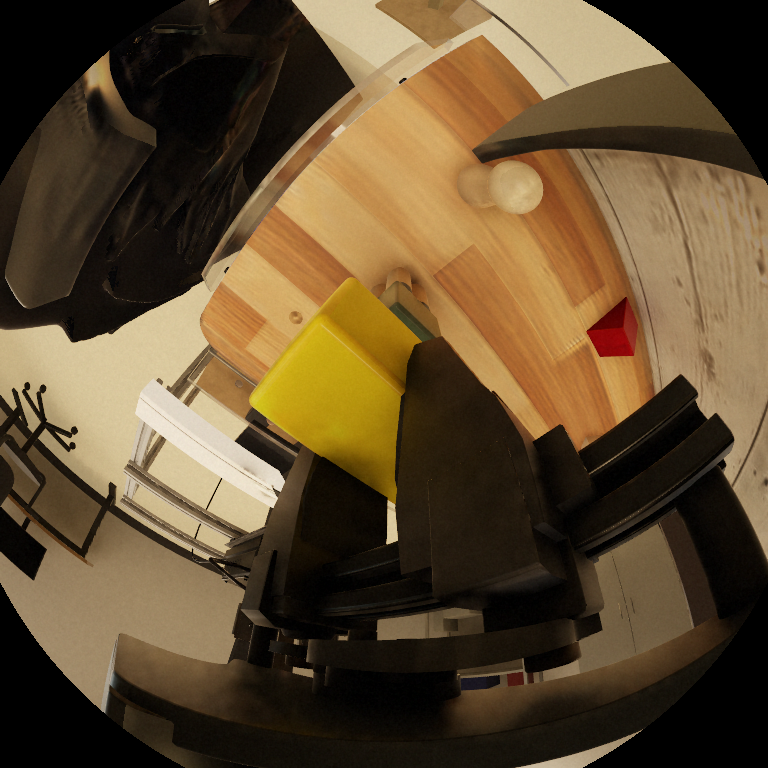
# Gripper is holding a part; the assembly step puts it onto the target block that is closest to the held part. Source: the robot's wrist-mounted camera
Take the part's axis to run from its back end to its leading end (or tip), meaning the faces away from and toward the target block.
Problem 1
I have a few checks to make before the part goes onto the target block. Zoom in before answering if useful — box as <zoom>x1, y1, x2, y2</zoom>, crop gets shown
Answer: <zoom>220, 160, 560, 500</zoom>
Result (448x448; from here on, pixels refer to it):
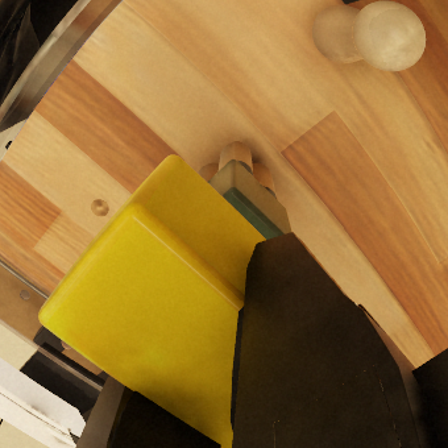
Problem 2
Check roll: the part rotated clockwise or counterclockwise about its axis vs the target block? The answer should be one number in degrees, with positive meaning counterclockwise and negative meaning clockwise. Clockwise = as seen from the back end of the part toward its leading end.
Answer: 0.2
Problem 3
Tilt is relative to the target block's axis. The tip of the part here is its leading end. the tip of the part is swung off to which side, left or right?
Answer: right
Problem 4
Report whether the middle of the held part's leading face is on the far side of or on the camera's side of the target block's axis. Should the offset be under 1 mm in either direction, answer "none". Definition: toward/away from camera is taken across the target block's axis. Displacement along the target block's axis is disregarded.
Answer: camera's side
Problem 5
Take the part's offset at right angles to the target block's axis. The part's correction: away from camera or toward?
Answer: Away from the camera.
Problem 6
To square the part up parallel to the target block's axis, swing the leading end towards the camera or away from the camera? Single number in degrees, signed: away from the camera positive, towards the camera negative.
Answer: -3.1
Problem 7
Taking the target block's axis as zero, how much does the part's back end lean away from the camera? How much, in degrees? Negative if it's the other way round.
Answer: -3.1
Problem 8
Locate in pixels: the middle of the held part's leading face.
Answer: (232, 290)
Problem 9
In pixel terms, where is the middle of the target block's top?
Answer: (232, 249)
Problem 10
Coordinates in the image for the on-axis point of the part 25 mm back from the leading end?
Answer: (223, 370)
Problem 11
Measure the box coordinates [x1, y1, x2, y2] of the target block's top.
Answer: [165, 186, 298, 301]
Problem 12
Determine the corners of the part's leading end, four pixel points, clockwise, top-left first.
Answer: (174, 149), (360, 334), (271, 388), (90, 242)
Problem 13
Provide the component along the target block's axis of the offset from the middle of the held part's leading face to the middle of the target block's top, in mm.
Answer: 32.4 mm
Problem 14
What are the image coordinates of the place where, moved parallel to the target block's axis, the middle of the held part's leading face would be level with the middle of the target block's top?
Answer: (233, 223)
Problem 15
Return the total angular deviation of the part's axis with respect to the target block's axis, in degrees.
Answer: 4.4 degrees
